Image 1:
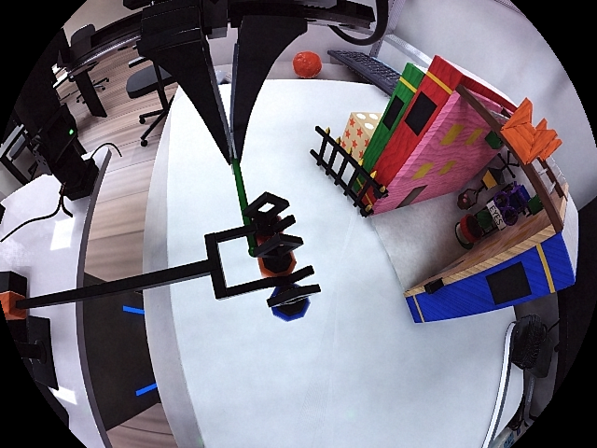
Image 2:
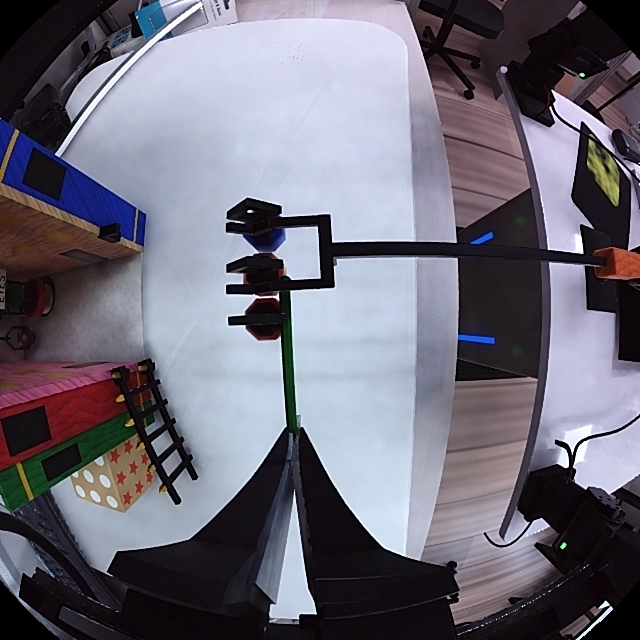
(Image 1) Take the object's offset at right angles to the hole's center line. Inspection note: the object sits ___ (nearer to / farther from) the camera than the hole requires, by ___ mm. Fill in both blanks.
Farther from, 9.9 mm

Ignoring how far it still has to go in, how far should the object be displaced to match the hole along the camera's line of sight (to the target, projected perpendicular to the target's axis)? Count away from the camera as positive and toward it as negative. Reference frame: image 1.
-9.9 mm

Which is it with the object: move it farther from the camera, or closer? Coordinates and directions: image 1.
Move it closer to the camera, 9.9 mm.

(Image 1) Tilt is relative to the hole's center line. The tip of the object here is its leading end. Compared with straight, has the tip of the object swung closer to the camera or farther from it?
closer

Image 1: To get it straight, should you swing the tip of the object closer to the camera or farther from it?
farther

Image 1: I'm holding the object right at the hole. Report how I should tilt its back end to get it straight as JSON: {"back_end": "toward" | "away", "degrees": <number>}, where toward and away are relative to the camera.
{"back_end": "toward", "degrees": 4}

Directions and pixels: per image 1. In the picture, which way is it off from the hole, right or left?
left
